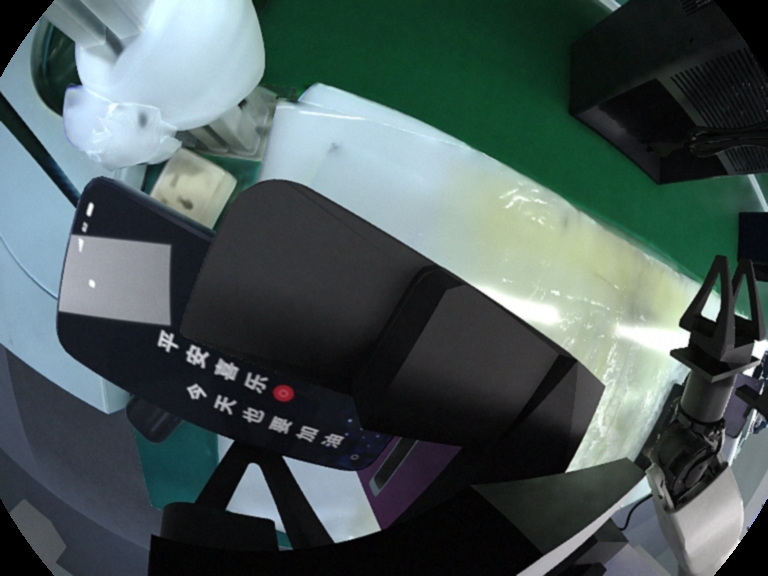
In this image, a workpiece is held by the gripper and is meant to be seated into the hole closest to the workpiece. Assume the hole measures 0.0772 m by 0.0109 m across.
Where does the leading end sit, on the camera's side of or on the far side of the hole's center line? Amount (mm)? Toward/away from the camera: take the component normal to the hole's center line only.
Camera's side, 16.0 mm
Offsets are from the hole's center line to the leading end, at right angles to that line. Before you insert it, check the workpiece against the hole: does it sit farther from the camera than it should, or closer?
Closer
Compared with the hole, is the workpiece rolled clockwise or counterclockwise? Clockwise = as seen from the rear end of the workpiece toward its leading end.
Clockwise
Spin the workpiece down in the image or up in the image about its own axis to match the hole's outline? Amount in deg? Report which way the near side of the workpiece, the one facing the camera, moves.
Up, 4 deg
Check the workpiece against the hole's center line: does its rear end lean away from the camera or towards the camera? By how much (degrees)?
Away, 1 deg
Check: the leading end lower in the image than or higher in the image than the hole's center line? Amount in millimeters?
Higher, 8.7 mm
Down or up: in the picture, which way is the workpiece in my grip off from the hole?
up
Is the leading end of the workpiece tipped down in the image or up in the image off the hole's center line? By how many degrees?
Down, 1 deg
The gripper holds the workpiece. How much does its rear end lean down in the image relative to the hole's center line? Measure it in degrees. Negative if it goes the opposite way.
-1
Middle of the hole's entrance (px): (410, 436)
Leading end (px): (404, 417)
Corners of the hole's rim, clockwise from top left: (443, 372), (455, 382), (379, 491), (373, 478)
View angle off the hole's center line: 51 deg
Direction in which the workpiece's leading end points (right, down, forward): [0.82, 0.44, 0.38]
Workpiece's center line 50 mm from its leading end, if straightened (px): (301, 386)
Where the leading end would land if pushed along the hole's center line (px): (434, 424)
